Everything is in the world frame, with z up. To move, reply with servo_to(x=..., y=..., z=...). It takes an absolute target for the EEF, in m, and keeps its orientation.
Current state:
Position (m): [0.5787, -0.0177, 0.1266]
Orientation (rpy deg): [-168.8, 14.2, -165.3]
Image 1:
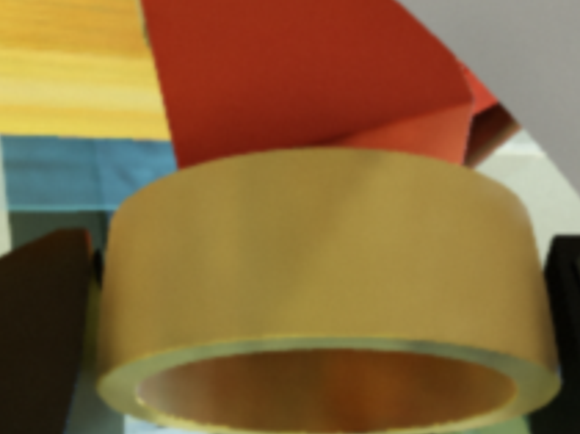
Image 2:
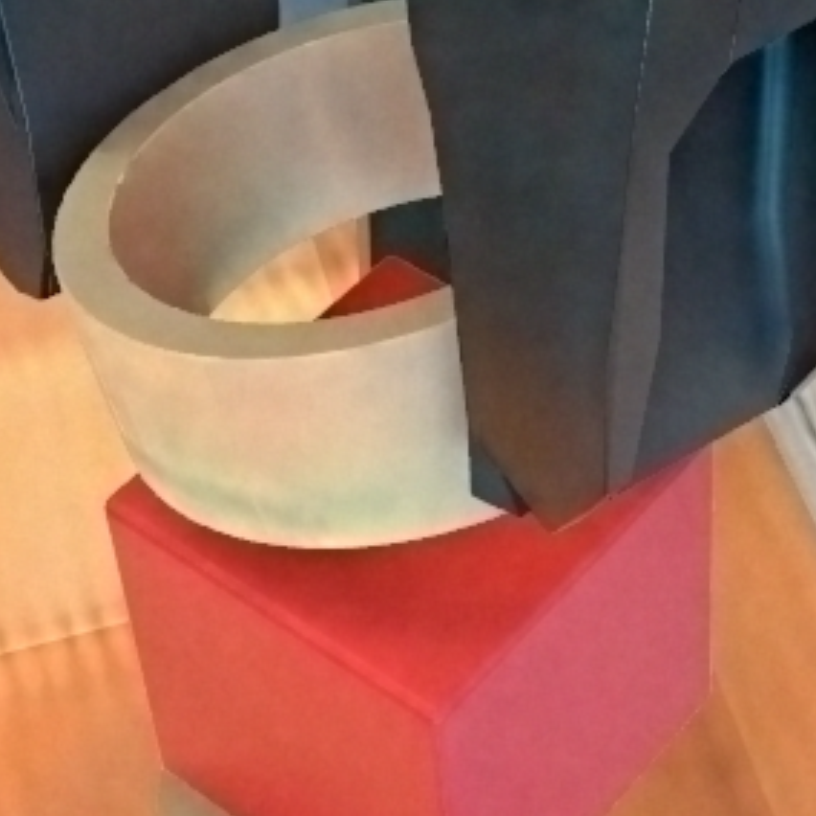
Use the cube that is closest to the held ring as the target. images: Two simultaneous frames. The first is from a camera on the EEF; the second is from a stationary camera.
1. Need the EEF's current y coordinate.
-0.0177 m
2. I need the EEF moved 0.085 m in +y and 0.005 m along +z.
servo_to(x=0.5787, y=0.0673, z=0.1316)
